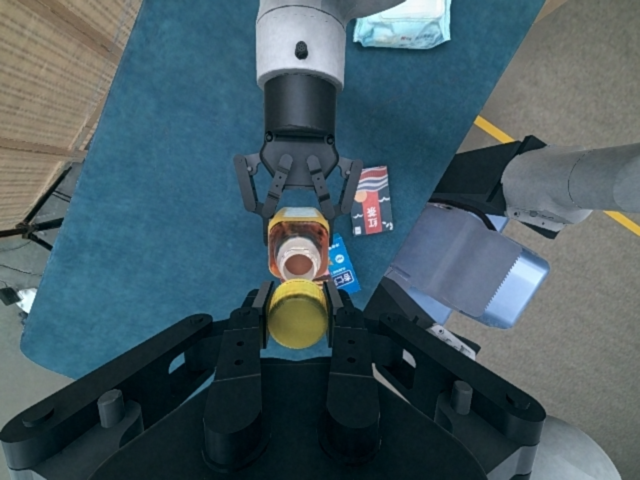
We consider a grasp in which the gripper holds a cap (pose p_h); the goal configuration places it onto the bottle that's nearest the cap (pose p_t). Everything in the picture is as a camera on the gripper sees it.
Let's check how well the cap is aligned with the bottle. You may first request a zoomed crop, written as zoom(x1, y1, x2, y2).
zoom(250, 230, 370, 350)
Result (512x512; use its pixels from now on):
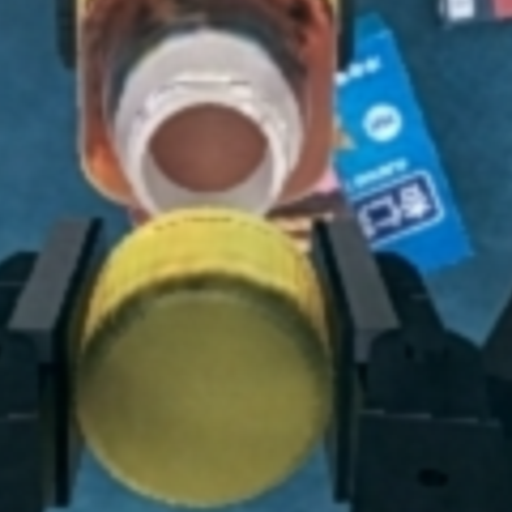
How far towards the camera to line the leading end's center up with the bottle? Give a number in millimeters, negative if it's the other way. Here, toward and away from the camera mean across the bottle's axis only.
10
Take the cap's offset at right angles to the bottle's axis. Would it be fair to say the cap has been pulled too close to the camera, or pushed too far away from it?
pushed
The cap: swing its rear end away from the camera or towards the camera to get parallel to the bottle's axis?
Towards
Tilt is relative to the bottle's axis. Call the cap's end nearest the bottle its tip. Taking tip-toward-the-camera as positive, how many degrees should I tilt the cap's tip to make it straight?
-4.4 degrees
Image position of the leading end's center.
x=207, y=309
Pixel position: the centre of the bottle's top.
x=208, y=167
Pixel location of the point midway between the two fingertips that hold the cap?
x=208, y=299
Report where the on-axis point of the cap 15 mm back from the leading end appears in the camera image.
x=206, y=372
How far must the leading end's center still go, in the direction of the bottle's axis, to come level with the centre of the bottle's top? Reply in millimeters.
32 mm
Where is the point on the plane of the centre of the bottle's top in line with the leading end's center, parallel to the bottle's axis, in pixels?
x=208, y=222
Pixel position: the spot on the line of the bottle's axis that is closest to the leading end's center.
x=207, y=242
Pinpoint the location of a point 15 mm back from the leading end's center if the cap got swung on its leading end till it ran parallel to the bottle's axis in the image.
x=207, y=364
